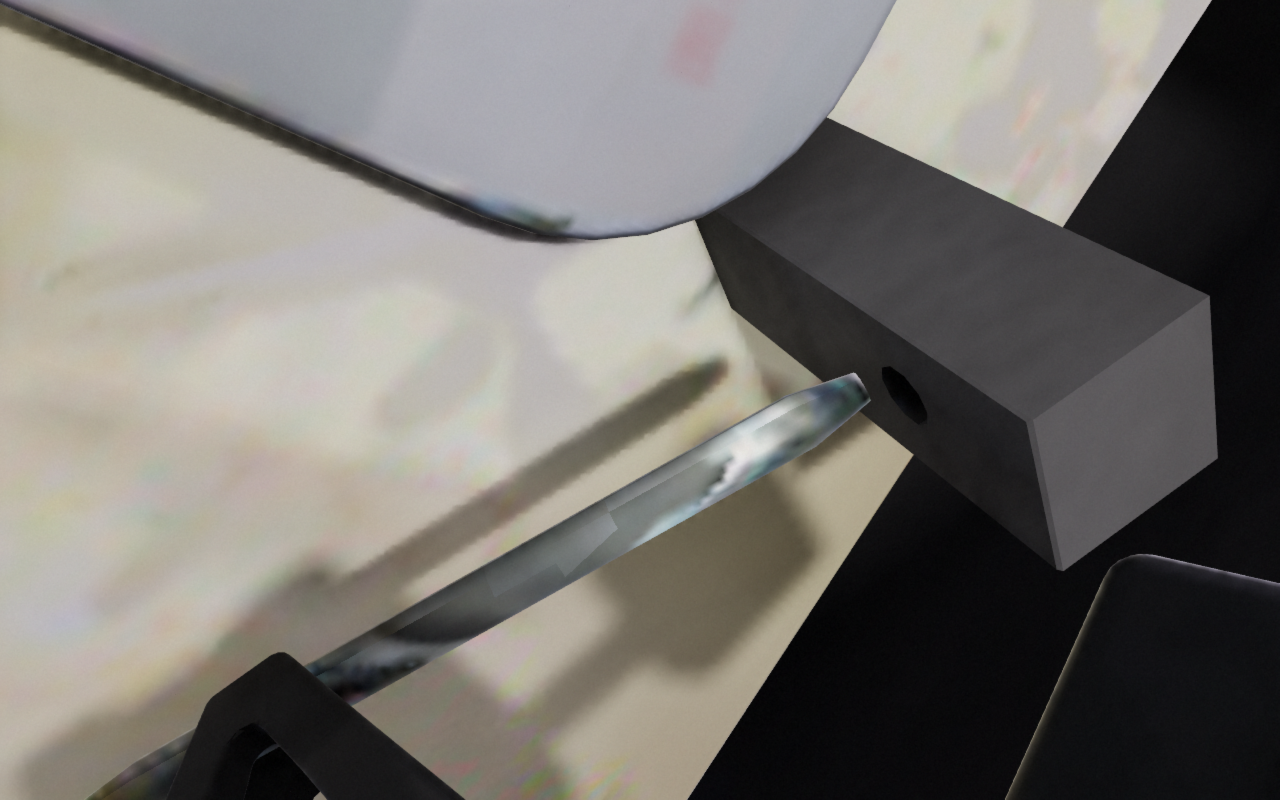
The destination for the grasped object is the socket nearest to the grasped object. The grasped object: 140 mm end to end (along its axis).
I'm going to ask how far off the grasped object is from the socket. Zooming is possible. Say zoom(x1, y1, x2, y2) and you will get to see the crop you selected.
zoom(680, 250, 1010, 580)
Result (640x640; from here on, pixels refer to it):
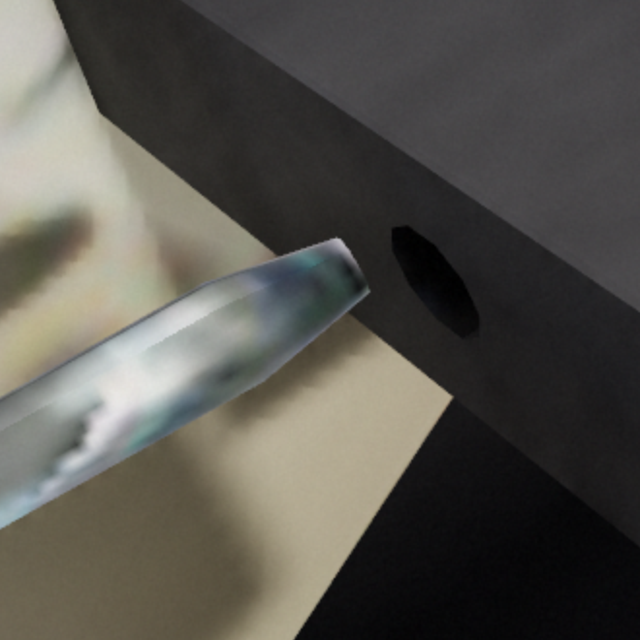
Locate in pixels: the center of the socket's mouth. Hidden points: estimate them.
(434, 282)
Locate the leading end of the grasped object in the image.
(353, 264)
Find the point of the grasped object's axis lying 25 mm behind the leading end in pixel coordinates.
(77, 418)
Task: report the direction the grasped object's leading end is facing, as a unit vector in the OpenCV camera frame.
[0.87, -0.49, -0.05]
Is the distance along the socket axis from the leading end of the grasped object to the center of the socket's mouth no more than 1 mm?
no
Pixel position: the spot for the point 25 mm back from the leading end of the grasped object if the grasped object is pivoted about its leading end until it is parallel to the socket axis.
(95, 440)
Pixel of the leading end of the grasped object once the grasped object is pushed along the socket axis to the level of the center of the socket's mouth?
(402, 231)
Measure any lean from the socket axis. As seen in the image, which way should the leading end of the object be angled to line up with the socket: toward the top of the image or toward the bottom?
top
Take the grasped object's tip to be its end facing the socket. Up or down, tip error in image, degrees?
Down 5.2°
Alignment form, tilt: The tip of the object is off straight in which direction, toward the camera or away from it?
The tip is off straight by 10.0° toward the camera.
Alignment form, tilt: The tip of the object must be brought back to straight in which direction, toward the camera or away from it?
The tip must be brought back 10.0° away from the camera.
